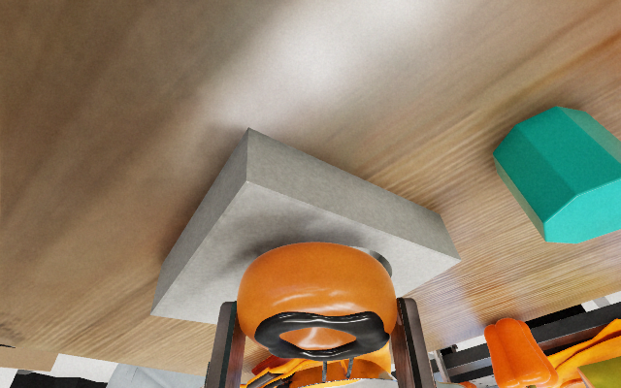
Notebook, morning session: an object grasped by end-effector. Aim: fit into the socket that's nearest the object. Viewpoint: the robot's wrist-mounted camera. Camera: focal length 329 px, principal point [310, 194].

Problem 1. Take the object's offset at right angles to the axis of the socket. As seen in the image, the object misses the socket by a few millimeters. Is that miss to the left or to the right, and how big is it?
To the left, 5 mm
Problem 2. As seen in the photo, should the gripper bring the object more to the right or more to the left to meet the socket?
It should bring it more to the right.
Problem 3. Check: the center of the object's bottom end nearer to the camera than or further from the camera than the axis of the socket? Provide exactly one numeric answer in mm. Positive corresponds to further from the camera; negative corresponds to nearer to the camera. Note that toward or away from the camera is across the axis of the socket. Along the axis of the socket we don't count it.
-25
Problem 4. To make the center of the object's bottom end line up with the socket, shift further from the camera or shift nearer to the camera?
further
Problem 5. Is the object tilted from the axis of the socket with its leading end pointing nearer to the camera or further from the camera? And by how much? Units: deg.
nearer, 1°
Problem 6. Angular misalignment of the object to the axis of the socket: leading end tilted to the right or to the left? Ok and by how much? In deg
right, 6°
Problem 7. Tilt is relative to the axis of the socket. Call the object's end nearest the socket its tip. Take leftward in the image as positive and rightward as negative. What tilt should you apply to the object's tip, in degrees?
6°
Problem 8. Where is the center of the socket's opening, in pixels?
[329, 281]
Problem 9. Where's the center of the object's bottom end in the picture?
[316, 275]
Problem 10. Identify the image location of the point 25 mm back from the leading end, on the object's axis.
[317, 339]
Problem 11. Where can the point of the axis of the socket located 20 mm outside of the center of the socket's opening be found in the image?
[335, 322]
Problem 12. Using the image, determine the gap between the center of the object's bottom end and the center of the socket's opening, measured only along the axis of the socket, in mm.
9 mm
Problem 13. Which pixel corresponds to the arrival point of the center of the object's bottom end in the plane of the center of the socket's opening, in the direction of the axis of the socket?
[314, 256]
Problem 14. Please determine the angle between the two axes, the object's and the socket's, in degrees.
6°
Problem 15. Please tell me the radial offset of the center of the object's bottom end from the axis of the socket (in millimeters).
25 mm
